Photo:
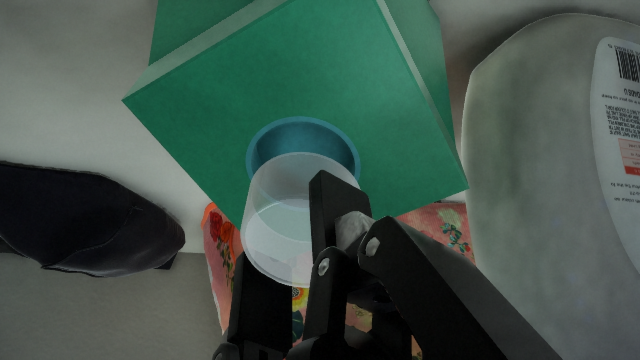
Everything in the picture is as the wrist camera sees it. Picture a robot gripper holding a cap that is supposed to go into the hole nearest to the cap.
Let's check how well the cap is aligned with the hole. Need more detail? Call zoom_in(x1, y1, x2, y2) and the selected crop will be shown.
zoom_in(210, 70, 440, 300)
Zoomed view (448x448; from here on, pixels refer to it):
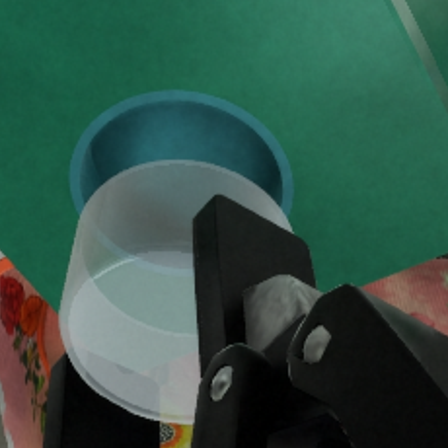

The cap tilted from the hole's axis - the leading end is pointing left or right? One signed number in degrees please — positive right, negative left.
1.1

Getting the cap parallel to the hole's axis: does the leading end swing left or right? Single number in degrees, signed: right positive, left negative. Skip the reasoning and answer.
-1.1

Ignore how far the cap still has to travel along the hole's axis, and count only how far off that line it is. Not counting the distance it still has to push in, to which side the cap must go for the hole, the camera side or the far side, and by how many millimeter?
To the far side, 4.6 mm.

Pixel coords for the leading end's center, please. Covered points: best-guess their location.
[186, 253]

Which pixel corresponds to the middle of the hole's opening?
[181, 190]

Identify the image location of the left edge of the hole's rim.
[78, 178]

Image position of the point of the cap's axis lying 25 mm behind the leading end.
[174, 338]

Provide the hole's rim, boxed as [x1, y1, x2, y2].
[80, 100, 282, 268]

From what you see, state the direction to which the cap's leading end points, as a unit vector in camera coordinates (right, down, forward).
[0.06, -0.58, 0.81]

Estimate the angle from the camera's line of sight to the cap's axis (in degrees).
38.2°

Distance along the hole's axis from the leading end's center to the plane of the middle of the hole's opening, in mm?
28.3 mm

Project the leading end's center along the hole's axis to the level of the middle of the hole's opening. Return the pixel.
[194, 175]

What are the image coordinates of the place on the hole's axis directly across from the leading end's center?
[171, 269]
